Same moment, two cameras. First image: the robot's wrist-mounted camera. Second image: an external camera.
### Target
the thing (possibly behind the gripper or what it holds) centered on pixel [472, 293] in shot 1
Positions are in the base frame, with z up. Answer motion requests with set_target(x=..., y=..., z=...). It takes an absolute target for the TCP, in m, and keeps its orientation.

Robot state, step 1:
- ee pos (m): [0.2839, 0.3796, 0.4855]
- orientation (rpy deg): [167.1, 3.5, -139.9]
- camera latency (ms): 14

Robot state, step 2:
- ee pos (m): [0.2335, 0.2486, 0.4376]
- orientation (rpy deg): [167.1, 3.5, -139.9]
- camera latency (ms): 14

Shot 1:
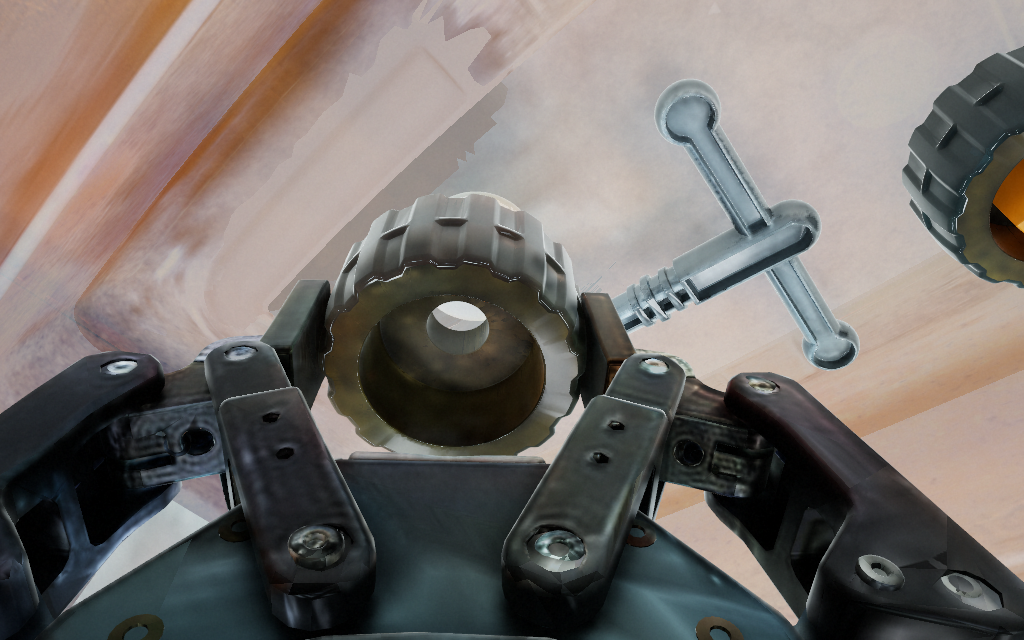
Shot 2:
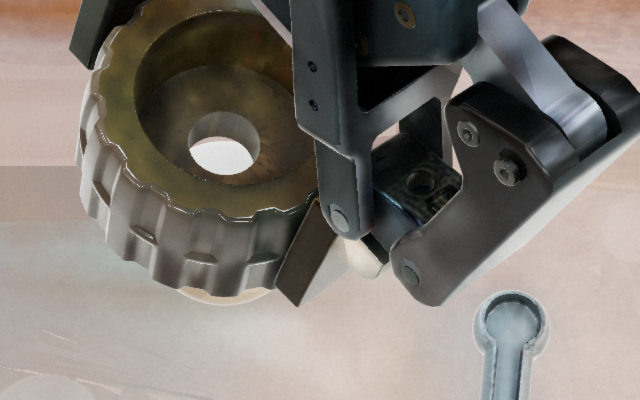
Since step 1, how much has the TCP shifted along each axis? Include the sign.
[-0.0504, -0.1310, -0.0479]
